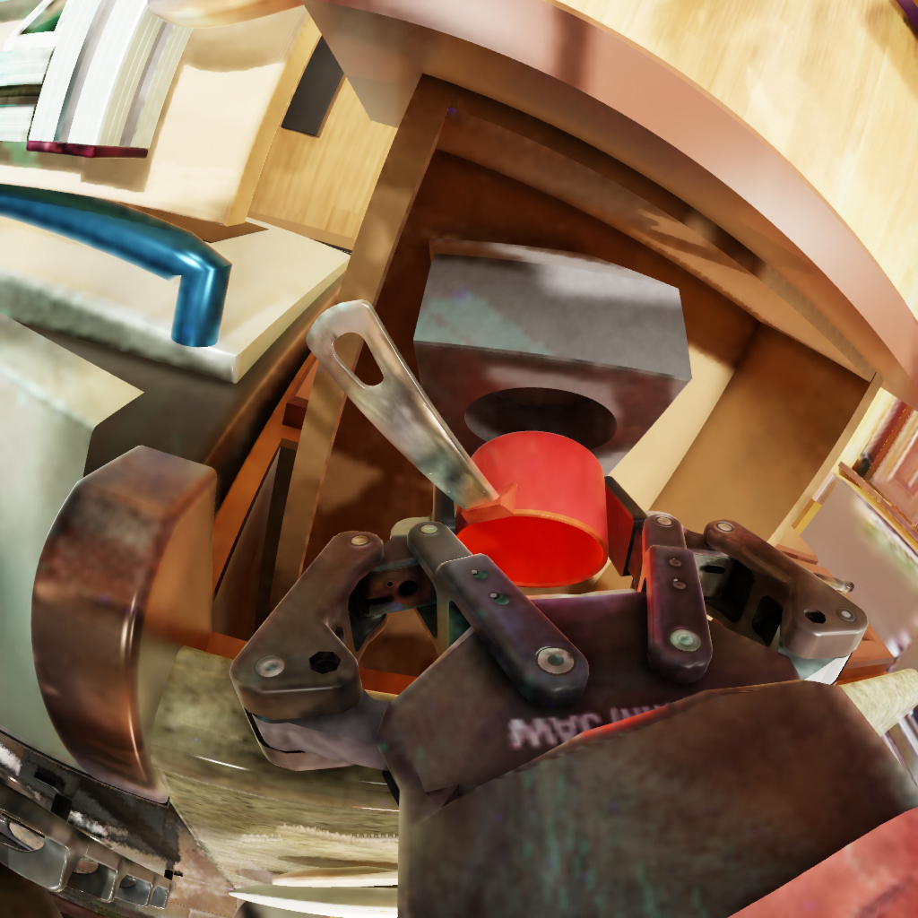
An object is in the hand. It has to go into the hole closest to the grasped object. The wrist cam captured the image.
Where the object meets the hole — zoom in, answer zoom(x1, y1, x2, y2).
zoom(460, 360, 720, 620)
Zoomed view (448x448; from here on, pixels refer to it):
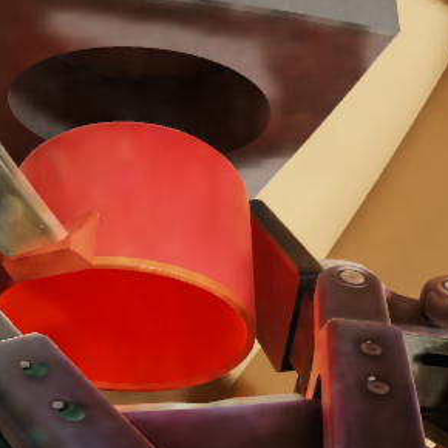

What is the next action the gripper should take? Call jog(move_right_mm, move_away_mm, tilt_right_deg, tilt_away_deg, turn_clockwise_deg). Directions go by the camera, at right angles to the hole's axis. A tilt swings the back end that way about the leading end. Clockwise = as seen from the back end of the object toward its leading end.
jog(0.5, -16.7, 0, 18, 0)
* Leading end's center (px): (130, 192)
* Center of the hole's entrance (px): (138, 113)
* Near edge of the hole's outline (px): (143, 47)
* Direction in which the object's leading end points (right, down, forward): [0.17, -0.77, 0.61]
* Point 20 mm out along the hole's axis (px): (131, 206)
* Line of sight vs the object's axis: 52°
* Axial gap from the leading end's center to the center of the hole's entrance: 11.3 mm
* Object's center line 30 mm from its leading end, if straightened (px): (118, 329)
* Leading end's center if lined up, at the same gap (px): (135, 164)
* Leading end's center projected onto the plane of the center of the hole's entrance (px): (134, 144)
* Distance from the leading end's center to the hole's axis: 16.7 mm
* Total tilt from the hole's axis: 18°
